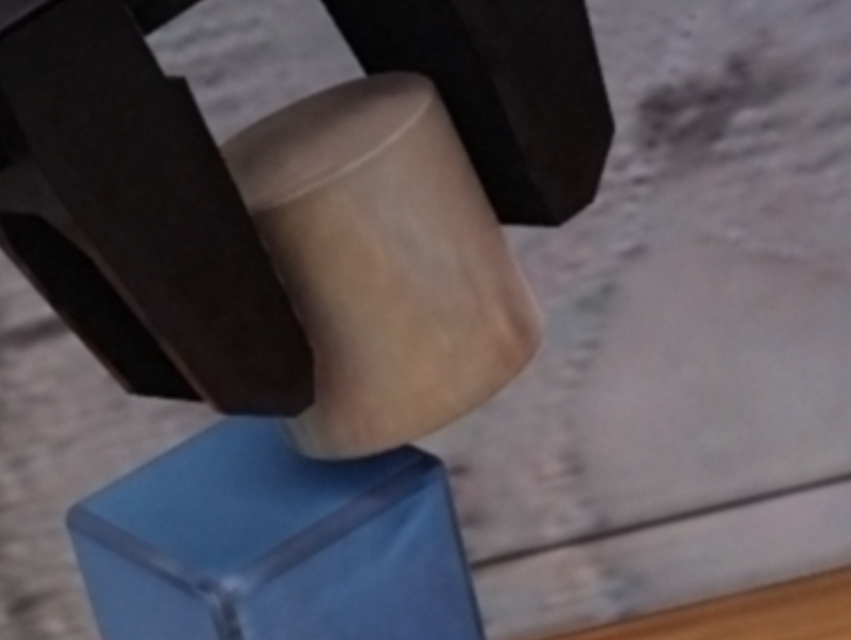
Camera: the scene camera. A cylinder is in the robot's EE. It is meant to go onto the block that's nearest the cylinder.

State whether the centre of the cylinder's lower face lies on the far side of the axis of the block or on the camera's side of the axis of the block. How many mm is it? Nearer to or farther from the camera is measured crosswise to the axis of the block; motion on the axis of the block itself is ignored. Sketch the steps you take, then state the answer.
Lower end at (416,383), block at (249,481)
Gap along the axis ≈ 4.0 mm
Pushed straight on, it lands at (424,416)
Its miss has a component of 19.2 px away from the camera
Scale that way ≈ 4.71 px/mm
Offset = 19.2 / 4.71 = 4.1 mm
=> 4.1 mm to the far side
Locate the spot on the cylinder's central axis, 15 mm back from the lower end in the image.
(355,259)
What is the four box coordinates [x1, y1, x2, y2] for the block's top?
[55, 378, 448, 595]
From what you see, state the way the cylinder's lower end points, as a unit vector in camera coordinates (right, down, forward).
[0.42, 0.82, 0.38]
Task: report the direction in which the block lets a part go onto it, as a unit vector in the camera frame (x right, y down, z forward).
[0.23, 0.84, 0.50]
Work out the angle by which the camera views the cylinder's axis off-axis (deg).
68
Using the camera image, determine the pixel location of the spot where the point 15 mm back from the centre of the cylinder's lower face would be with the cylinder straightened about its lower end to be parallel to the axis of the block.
(385,255)
